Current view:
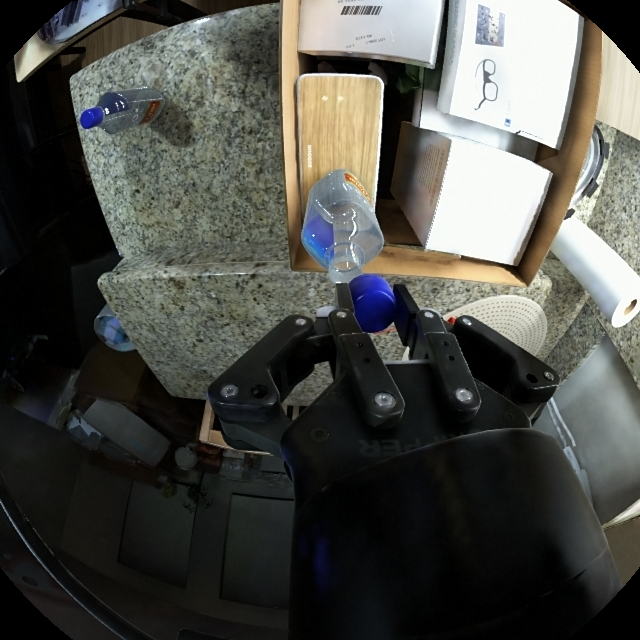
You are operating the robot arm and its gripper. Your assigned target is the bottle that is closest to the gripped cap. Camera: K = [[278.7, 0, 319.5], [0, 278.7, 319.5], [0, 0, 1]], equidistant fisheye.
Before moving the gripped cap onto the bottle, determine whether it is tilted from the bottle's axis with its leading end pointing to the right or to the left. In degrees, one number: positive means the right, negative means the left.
-4

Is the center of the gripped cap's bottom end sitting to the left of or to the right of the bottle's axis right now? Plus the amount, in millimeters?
13 mm right

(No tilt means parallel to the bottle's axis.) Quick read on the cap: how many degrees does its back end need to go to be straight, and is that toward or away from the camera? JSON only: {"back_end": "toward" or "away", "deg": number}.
{"back_end": "away", "deg": 12}

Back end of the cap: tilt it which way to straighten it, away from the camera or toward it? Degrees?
Away from the camera, 12°

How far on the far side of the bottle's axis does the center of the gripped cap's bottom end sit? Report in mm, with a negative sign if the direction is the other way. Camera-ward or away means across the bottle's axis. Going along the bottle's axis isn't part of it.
-5
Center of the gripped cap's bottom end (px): [367, 295]
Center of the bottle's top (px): [345, 274]
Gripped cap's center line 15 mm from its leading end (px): [371, 307]
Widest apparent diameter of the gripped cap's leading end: 48 px
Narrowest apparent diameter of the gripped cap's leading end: 42 px
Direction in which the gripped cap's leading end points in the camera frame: [-0.01, -0.53, 0.85]
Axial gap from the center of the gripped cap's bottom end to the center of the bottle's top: 32 mm
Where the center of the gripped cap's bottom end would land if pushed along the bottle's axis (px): [362, 267]
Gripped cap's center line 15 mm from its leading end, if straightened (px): [370, 312]
